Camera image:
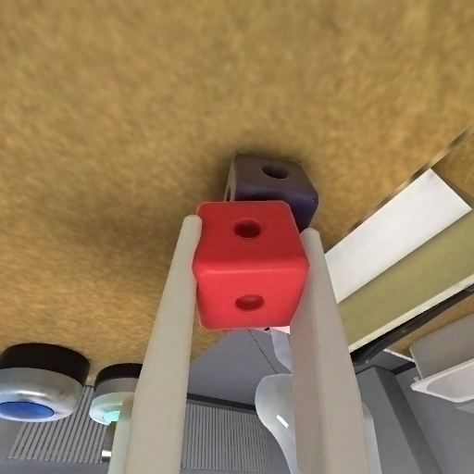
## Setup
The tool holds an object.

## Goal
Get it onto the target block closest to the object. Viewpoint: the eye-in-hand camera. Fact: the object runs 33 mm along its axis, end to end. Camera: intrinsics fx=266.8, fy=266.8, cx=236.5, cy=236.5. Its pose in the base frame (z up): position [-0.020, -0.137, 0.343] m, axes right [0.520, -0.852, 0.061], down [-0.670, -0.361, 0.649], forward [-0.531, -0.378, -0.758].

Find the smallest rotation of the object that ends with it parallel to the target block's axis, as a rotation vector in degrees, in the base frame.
[0, 1, 0]
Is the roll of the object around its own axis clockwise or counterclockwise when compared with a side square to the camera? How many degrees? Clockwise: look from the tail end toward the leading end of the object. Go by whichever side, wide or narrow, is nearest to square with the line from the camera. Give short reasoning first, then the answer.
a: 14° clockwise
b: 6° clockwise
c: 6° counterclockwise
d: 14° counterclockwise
Across its leading end, its midline runs from [201, 234] to [282, 232]
Square to the camera, that would run from [201, 237] to [282, 228]
So it's rolled about 6° clockwise
So: b
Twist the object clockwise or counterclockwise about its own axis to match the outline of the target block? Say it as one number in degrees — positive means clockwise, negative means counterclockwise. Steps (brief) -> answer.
Across its leading end, its midline runs from [201, 234] to [282, 232]
Matched to the target block, that would run from [201, 228] to [280, 237]
So it's rolled about 11° counterclockwise
So: 11
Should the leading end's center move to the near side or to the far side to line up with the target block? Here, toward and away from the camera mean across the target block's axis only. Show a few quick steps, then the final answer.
Leading end at [242, 233], target block at [270, 227]
Gap along the axis ≈ 3.6 mm
Pushed straight on, it lands at [241, 227]
Its miss has a component of 5.6 px to the near side
Scale that way ≈ 1.88 px/mm
Offset = 5.6 / 1.88 = 3.0 mm
So: far side
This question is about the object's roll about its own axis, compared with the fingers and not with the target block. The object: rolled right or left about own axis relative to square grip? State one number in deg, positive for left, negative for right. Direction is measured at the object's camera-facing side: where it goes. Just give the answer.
9
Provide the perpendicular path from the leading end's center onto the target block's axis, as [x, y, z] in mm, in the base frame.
[5.6, -10.6, 0.0]
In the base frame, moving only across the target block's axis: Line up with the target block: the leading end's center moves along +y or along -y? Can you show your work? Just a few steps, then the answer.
Move right ≈ 11.6 mm, along [0.67, -0.74, 0.00]
Move to the far side ≈ 3.0 mm, along [-0.74, -0.67, 0.00]
y: 11.6 × -0.74 + 3.0 × -0.67 = -10.6 mm
So: -y
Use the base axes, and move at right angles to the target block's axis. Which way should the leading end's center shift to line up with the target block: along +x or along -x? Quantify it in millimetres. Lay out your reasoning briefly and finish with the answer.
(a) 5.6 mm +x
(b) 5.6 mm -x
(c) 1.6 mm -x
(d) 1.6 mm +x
Move right ≈ 11.6 mm, along [0.67, -0.74, 0.00]
Move to the far side ≈ 3.0 mm, along [-0.74, -0.67, 0.00]
x: 11.6 × 0.67 + 3.0 × -0.74 = 5.6 mm
So: a
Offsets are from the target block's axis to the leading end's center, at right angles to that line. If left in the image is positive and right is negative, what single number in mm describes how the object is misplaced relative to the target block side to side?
+11.6 mm
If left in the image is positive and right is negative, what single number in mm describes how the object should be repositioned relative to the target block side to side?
-11.6 mm
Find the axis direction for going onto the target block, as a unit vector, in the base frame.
[0.00, 0.00, -1.00]
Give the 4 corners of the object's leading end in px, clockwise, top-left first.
[197, 199], [287, 198], [277, 259], [204, 262]
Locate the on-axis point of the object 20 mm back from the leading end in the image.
[246, 271]
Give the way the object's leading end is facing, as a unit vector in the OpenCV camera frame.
[-0.06, -0.66, 0.75]
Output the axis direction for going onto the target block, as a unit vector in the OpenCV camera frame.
[-0.06, -0.65, 0.76]
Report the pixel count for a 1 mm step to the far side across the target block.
1.9
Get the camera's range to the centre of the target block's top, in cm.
11.2 cm
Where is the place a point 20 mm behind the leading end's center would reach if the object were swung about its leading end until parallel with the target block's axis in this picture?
[246, 270]
